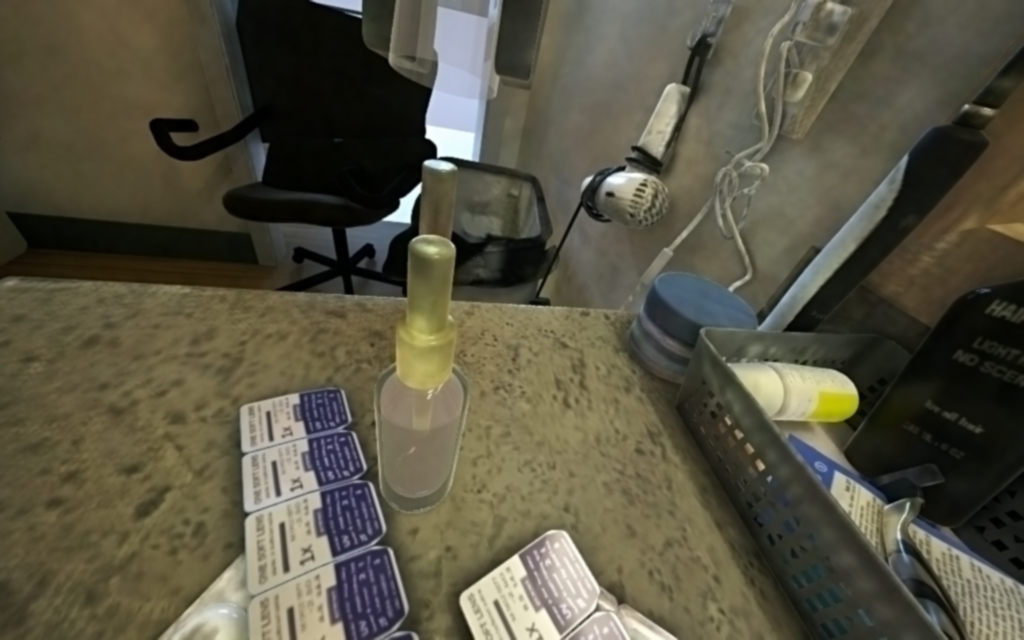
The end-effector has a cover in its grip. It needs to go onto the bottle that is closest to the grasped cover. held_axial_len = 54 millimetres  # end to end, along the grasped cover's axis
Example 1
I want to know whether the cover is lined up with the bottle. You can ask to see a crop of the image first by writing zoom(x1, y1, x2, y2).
zoom(290, 0, 630, 340)
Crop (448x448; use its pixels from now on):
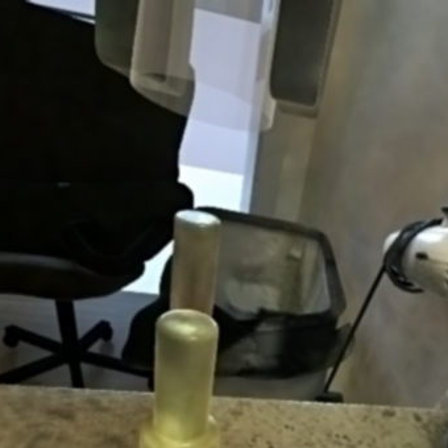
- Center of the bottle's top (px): [188, 322]
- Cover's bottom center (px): [203, 105]
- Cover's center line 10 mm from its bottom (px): [214, 29]
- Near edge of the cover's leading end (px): [207, 85]
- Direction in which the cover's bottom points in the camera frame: [-0.23, 0.93, 0.29]
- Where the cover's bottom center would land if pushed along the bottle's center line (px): [190, 315]
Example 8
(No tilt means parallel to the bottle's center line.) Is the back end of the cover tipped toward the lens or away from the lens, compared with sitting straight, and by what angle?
Away from the lens, 21°
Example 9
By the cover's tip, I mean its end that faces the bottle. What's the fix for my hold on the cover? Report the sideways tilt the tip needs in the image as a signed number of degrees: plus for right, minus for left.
6°
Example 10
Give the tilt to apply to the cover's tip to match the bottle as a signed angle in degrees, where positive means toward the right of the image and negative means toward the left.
+6°
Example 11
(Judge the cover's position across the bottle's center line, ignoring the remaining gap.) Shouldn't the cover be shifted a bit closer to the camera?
Yes
